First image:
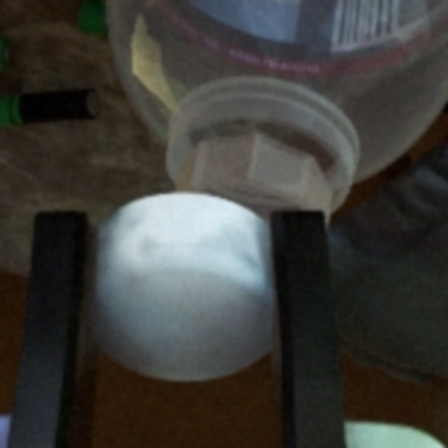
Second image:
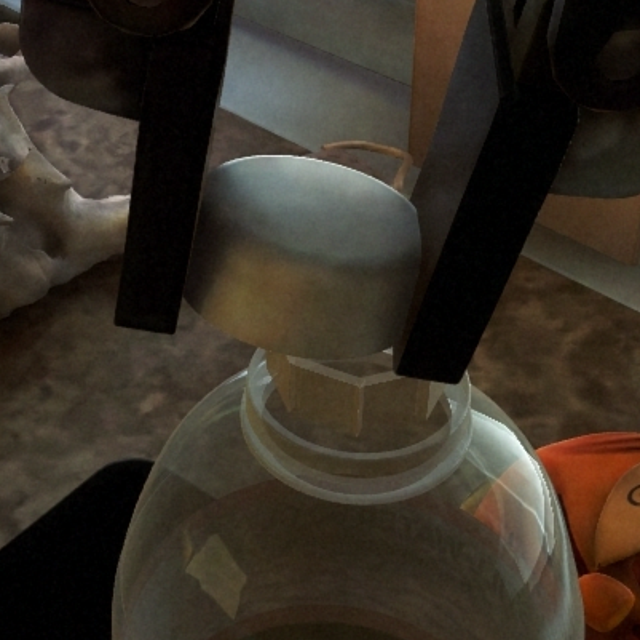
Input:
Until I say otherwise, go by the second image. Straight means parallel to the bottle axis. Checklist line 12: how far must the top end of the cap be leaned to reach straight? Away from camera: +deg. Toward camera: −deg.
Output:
-9°
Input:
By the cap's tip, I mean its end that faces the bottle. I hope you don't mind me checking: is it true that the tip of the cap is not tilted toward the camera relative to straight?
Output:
No
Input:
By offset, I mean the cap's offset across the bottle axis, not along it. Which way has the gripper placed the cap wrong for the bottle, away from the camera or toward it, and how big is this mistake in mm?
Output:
Toward the camera, 2.1 mm.
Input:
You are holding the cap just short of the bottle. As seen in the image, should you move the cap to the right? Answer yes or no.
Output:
Yes
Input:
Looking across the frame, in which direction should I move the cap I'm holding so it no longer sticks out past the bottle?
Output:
To the right.
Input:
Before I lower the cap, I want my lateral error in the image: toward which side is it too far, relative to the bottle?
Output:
The left.
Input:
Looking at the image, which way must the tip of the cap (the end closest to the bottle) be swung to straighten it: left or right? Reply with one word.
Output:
right
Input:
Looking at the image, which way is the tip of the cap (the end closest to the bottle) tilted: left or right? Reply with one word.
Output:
left
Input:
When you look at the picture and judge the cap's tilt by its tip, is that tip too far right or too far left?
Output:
The tip is too far left.
